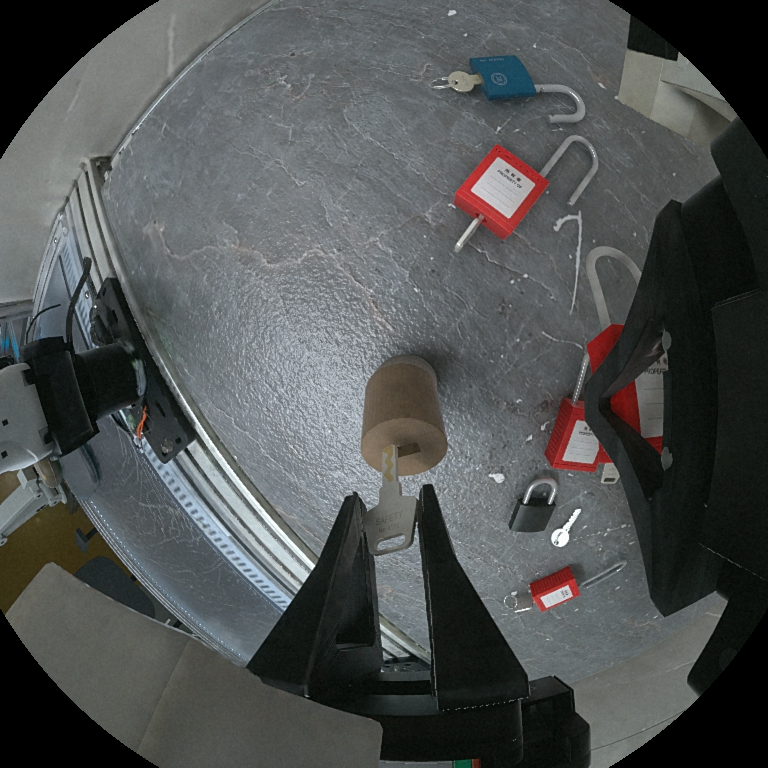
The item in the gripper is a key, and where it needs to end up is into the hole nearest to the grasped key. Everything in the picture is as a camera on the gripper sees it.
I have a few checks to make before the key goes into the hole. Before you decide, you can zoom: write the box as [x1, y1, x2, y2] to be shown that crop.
[320, 390, 460, 530]
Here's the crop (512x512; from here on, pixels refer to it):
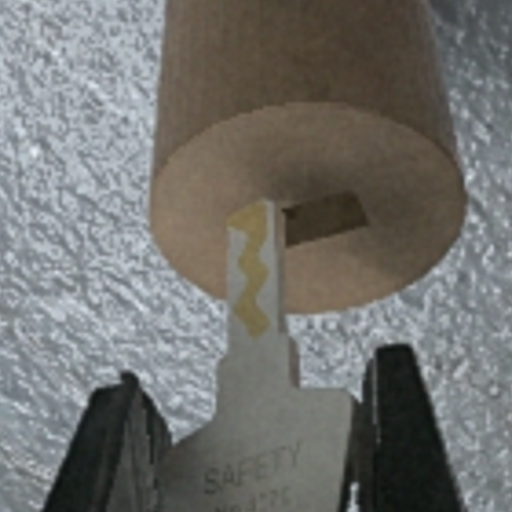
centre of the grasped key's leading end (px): [254, 208]
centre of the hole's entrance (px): [308, 222]
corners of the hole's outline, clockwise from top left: [245, 218], [353, 189], [371, 225], [266, 253]
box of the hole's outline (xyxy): [245, 189, 371, 253]
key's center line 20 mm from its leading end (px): [255, 333]
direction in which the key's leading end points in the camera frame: [0.01, -0.56, 0.83]
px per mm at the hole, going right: 7.4
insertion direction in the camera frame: [0.00, -0.60, 0.80]
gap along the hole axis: 6 mm
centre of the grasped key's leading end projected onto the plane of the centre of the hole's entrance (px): [254, 176]

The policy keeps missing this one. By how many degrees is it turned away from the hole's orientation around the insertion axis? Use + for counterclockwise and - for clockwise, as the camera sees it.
11°

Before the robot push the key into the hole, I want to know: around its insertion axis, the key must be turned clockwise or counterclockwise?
Clockwise

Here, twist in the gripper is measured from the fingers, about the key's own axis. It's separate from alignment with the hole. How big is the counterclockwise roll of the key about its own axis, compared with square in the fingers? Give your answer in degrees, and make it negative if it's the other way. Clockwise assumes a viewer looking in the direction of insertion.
17

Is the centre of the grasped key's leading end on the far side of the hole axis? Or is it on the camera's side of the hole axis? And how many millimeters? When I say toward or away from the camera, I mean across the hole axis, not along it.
10 mm to the camera's side

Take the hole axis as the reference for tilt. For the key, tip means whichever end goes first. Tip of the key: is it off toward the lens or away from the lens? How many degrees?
Away from the lens, 3°

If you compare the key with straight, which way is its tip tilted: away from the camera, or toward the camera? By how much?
Away from the camera, 3 degrees
